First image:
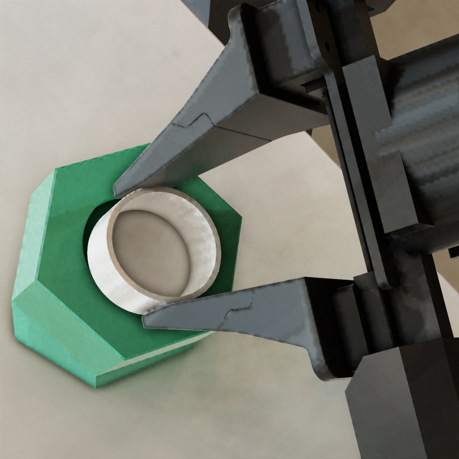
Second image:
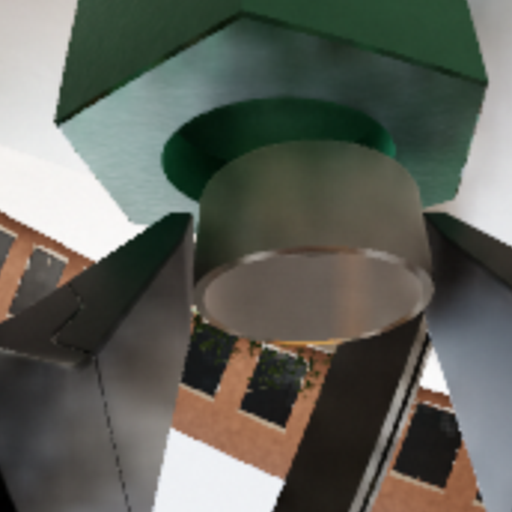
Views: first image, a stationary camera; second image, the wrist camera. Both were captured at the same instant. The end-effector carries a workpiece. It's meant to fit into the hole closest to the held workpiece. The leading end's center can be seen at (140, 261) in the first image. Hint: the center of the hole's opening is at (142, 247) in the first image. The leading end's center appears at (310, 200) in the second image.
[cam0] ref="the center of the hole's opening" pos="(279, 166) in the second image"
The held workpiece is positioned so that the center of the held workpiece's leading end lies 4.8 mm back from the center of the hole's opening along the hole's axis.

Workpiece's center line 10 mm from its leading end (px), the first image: (152, 252)
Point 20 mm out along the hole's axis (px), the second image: (282, 277)
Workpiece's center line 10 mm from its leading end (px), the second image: (311, 252)
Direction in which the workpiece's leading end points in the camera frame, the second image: [0.00, -0.84, 0.54]
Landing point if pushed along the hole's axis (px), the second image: (308, 176)
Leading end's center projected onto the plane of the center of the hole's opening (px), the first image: (135, 264)
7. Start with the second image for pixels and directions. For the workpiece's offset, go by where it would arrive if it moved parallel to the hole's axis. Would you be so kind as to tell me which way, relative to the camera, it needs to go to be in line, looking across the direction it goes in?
Toward the camera
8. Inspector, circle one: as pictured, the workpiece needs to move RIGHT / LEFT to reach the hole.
Left
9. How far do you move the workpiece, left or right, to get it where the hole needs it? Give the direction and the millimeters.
5.1 mm left
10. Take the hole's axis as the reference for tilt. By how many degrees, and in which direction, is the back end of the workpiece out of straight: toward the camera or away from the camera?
6.3°, toward the camera
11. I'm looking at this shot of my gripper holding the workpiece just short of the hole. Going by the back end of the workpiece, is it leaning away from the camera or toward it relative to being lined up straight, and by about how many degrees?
Toward the camera, 6.3°
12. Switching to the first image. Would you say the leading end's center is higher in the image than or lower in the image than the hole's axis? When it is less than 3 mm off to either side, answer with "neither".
Lower
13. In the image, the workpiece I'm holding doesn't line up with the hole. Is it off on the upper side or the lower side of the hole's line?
lower
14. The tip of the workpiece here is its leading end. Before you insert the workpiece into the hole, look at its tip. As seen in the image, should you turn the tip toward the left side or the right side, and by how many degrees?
The right side, 5.6 degrees
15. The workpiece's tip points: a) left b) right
a
